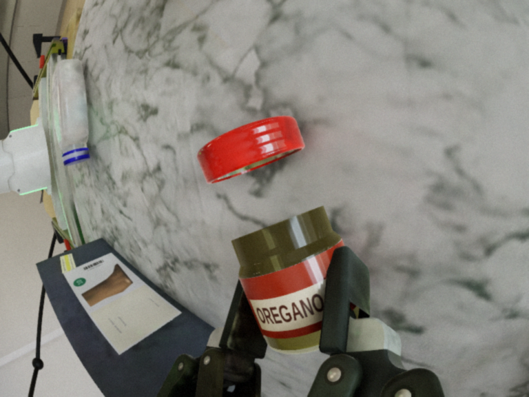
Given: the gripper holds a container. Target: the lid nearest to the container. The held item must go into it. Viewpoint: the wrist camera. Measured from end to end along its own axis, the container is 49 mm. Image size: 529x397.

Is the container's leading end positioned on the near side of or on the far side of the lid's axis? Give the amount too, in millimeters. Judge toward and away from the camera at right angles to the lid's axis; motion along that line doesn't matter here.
Can't tell exactly from this view: probably between 12 mm to the near side and 13 mm to the far side. A closer look or another angle would help.

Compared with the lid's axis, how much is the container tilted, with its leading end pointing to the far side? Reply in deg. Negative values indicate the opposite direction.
11

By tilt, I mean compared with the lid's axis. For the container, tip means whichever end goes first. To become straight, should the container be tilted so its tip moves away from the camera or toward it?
It should be tilted so its tip moves toward the camera.
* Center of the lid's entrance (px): (256,165)
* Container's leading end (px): (277,223)
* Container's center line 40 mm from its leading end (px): (310,311)
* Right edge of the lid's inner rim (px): (301,149)
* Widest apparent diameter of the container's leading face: 99 px
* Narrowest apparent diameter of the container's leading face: 2 px
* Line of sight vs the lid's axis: 86°
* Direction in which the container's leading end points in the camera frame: [-0.35, -0.93, 0.13]
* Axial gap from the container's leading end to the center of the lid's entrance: 25 mm
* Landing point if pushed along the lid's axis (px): (255,165)
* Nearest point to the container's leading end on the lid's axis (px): (277,221)
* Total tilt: 11°
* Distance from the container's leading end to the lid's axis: 4 mm
